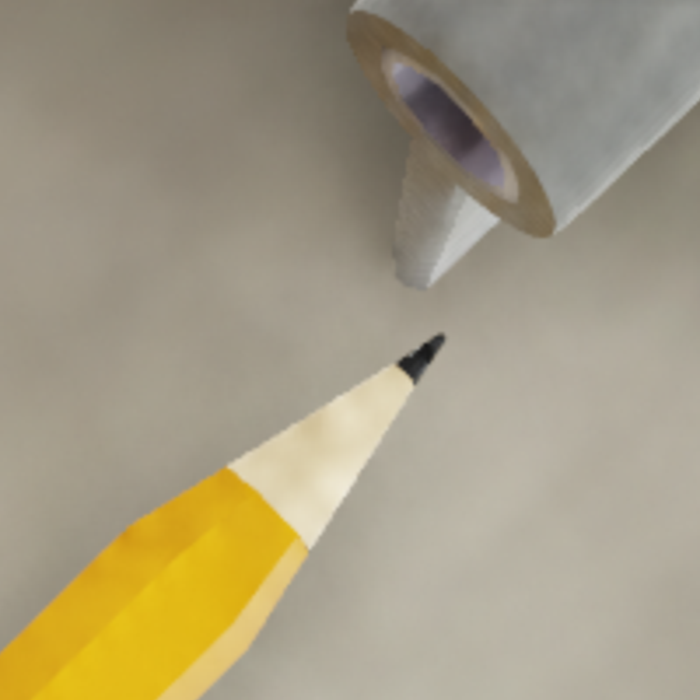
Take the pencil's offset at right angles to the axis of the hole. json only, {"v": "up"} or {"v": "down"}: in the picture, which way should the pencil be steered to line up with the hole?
{"v": "up"}

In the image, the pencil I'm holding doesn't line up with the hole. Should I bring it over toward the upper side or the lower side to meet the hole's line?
upper

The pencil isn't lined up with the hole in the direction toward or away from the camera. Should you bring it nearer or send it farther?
Nearer

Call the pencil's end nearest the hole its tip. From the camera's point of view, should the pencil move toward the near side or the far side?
Toward the near side.

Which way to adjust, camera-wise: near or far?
Near.
